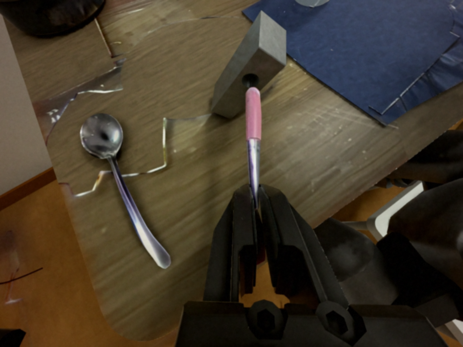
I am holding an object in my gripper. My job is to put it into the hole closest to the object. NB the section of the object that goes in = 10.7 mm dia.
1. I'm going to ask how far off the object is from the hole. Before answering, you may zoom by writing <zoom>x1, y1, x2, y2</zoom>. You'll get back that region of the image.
<zoom>190, 30, 290, 130</zoom>
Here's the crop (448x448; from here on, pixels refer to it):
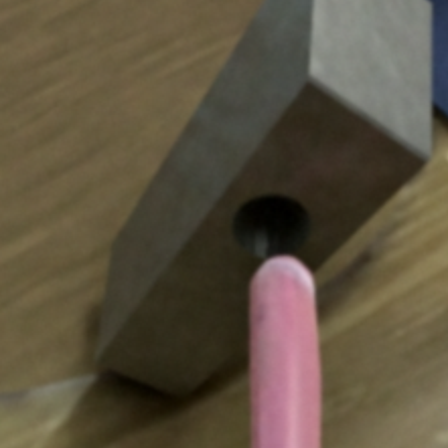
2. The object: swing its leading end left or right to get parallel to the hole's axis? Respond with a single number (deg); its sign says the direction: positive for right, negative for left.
4
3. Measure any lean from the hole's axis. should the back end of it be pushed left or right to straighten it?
left
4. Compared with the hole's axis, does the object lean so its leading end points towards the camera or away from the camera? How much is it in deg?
1° away
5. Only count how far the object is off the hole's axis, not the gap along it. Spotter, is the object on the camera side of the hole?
Yes
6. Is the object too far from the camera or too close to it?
Too close to the camera, by 4.2 mm.
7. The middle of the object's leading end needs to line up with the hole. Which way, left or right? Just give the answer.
Left
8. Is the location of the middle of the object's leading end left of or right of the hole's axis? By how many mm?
2.2 mm right
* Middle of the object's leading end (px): (281, 267)
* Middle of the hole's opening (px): (271, 227)
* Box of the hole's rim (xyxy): [232, 194, 311, 257]
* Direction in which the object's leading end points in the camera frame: [0.03, -0.95, 0.30]
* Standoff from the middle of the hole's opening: 12.7 mm
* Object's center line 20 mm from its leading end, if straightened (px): (274, 368)
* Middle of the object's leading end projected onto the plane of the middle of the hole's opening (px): (285, 208)
